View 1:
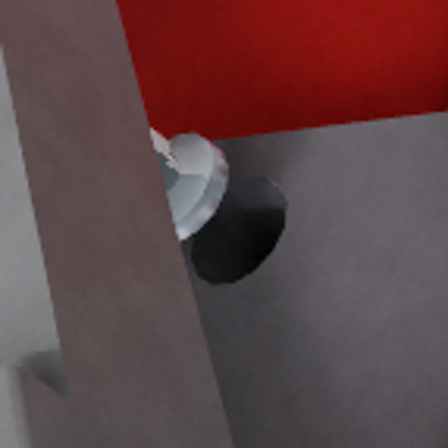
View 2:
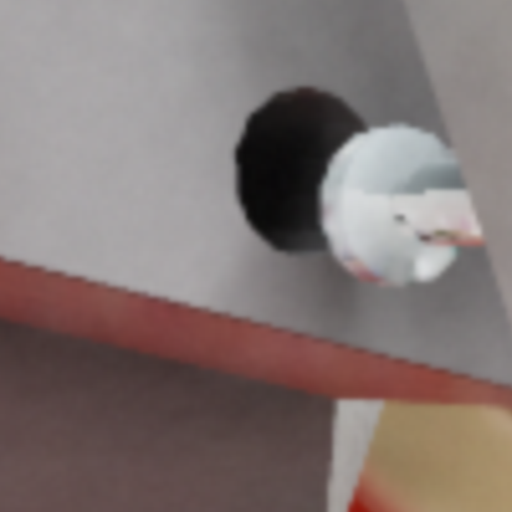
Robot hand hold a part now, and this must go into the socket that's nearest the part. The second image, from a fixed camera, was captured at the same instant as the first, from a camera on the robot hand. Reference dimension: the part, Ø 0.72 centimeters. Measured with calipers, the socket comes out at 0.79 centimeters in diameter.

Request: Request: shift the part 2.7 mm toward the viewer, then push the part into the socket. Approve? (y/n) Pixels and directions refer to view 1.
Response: Yes. It's already straight, so go ahead.
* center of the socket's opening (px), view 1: (238, 230)
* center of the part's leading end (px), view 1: (189, 196)
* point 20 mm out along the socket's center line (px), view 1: (42, 63)
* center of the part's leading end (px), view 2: (380, 207)
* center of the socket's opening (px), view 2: (307, 172)
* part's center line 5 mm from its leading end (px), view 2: (446, 203)
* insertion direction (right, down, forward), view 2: [-0.66, 0.02, 0.75]
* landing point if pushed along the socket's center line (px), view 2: (346, 208)
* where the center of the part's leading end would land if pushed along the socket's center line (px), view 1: (215, 218)
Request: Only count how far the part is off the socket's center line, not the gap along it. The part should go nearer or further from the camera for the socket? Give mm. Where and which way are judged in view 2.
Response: Nearer, 2.1 mm.
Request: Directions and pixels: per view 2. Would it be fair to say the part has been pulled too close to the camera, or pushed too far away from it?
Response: pushed
